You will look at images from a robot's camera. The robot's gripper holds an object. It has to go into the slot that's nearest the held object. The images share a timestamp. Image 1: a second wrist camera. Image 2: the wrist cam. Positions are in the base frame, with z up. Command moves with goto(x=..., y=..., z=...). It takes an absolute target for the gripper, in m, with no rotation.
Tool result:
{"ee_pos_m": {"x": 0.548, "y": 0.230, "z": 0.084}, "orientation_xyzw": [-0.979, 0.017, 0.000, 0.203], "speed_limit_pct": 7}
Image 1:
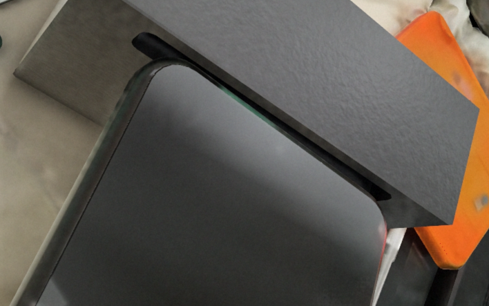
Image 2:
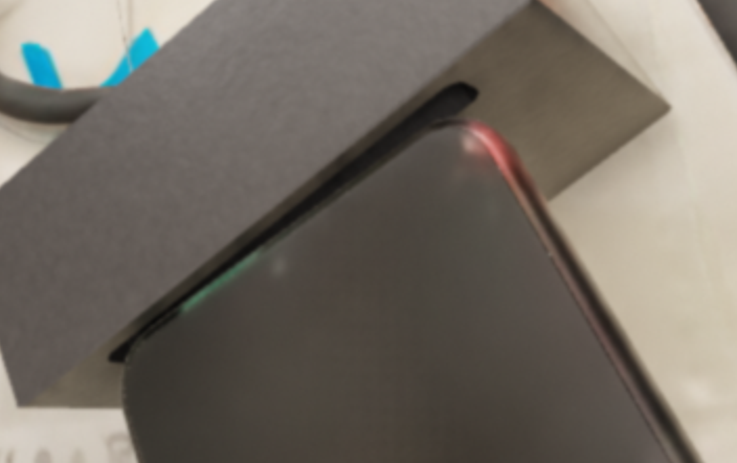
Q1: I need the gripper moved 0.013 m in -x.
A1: goto(x=0.535, y=0.230, z=0.084)
